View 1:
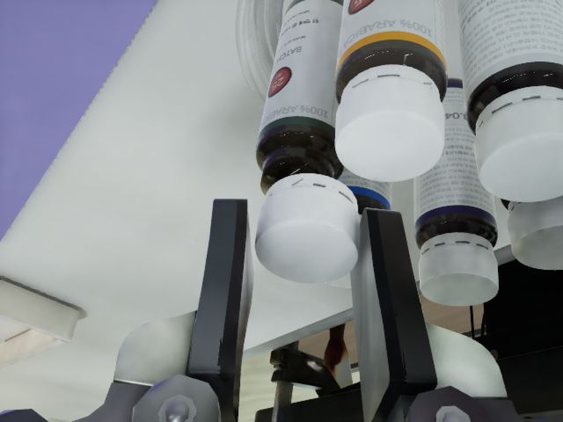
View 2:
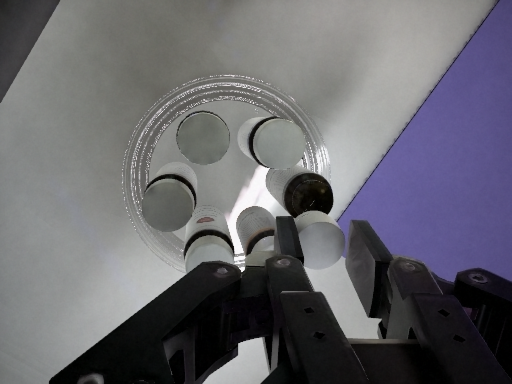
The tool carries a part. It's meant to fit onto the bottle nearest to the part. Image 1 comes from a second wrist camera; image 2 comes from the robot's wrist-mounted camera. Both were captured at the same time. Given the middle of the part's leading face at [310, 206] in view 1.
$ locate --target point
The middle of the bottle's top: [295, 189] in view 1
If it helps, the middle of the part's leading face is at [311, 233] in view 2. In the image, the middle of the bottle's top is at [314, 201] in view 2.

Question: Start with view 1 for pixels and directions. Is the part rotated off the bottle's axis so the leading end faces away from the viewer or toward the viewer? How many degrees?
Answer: away, 8°
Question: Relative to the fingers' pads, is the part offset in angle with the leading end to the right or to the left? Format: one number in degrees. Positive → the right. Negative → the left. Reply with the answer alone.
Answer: 5
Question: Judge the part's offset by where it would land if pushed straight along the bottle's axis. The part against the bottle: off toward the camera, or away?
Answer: toward the camera
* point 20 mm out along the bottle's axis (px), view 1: [285, 258]
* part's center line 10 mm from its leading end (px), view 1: [307, 241]
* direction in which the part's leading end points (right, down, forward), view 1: [0.11, -0.74, 0.66]
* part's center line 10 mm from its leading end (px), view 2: [317, 242]
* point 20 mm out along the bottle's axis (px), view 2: [327, 210]
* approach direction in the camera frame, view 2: [-0.13, -0.17, 0.98]
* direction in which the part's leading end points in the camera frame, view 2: [-0.11, -0.30, 0.95]
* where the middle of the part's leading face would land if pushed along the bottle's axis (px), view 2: [304, 225]
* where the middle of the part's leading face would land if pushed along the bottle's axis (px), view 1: [316, 162]
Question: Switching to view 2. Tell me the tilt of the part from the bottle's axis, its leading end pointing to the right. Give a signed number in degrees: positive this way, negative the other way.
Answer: 1
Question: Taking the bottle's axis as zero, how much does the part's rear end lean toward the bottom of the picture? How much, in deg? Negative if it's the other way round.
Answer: 8
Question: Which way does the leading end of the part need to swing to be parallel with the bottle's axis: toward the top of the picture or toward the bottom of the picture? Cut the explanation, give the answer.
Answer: down
